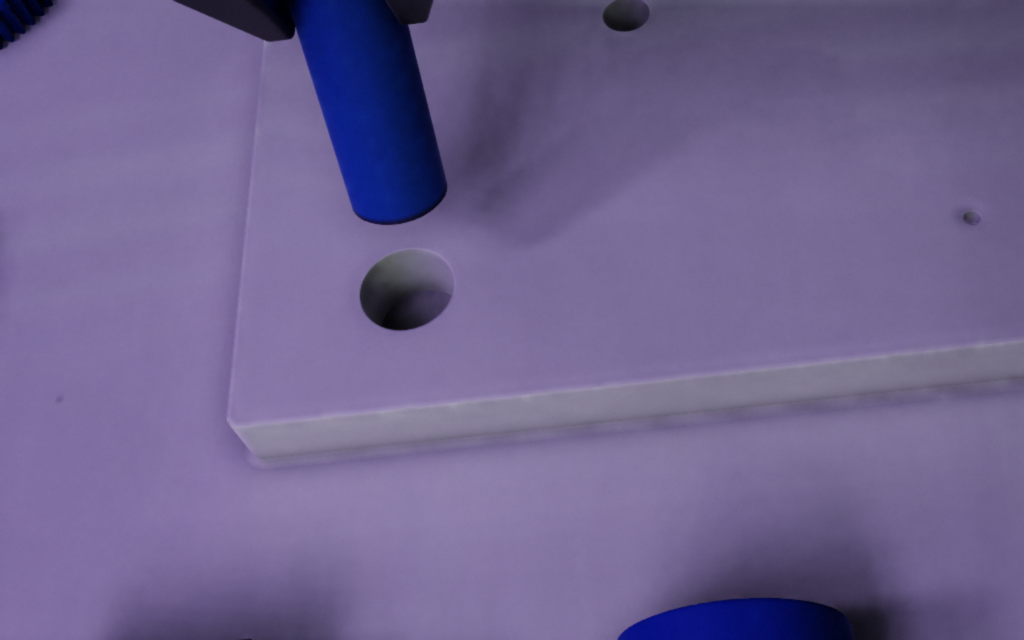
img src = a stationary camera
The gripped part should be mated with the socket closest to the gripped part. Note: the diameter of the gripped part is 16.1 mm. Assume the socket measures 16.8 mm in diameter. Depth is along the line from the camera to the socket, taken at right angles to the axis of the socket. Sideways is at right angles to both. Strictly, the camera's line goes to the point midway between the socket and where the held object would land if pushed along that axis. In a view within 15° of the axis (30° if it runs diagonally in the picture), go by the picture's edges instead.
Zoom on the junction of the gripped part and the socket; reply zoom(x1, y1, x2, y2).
zoom(210, 0, 730, 520)
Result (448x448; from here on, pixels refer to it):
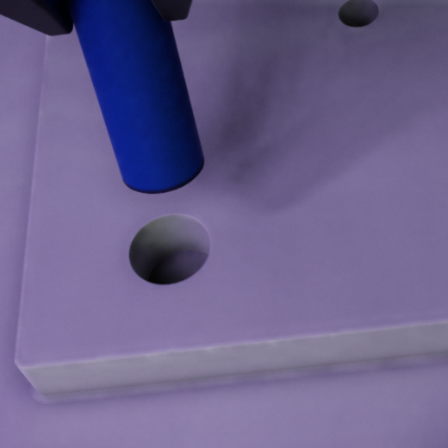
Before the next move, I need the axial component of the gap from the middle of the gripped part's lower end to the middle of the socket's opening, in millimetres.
19
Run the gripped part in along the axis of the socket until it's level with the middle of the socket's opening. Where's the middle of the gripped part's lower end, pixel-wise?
(185,223)
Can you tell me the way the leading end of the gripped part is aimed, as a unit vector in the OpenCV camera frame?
[0.16, 0.74, 0.66]
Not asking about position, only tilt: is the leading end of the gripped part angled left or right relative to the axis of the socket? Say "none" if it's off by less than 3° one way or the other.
Left
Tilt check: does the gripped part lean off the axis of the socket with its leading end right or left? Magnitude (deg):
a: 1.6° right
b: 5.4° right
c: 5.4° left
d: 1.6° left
c
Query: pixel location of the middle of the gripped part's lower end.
(163,169)
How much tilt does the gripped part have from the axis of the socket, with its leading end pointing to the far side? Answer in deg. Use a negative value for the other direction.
-15.5
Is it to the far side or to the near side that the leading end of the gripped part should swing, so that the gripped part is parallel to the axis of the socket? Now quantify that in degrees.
15.5° to the far side
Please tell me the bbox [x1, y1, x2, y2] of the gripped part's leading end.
[122, 144, 204, 195]
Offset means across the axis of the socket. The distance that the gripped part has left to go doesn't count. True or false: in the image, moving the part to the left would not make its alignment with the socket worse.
True
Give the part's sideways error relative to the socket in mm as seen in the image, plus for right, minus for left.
+5 mm
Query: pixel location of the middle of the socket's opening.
(169,248)
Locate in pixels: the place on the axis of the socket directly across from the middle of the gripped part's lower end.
(146,195)
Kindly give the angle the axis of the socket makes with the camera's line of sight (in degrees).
36.0
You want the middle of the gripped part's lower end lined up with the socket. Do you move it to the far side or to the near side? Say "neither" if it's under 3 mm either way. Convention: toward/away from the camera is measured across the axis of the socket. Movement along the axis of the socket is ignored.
Near side
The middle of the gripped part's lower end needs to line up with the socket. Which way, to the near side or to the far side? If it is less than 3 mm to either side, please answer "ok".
Near side
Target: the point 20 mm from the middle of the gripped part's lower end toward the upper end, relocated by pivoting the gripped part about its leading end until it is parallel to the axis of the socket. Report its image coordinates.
(136,100)
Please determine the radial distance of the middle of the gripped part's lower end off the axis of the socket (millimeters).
7
